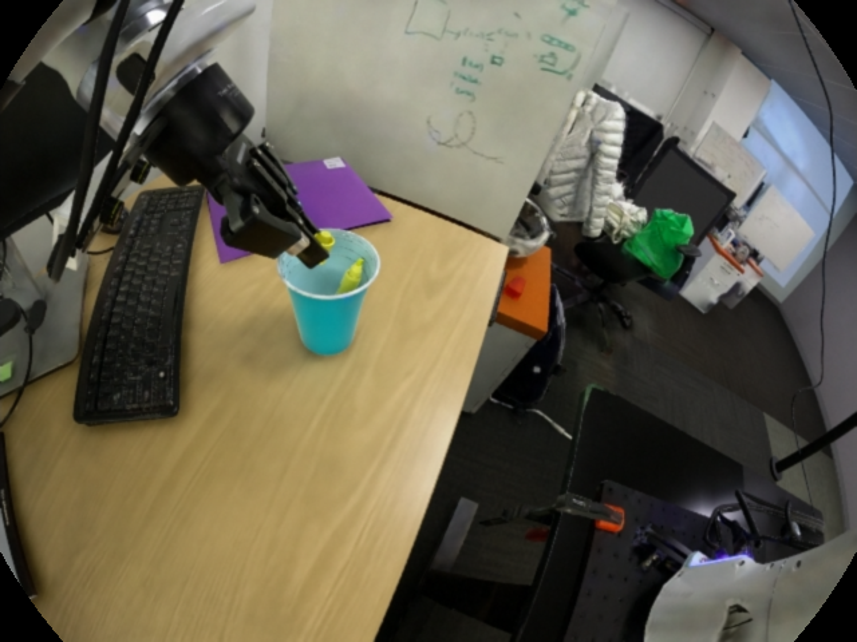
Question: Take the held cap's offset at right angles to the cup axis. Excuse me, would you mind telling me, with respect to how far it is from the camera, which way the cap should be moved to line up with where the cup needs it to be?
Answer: Farther from the camera
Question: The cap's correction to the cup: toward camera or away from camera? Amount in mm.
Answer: Away from camera, 9.1 mm.
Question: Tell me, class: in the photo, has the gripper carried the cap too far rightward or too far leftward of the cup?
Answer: It has carried it too far leftward.
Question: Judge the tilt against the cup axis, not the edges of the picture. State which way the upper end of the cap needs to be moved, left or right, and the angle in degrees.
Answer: Left, 13 degrees
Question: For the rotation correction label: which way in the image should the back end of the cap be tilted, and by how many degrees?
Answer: Left, 13°
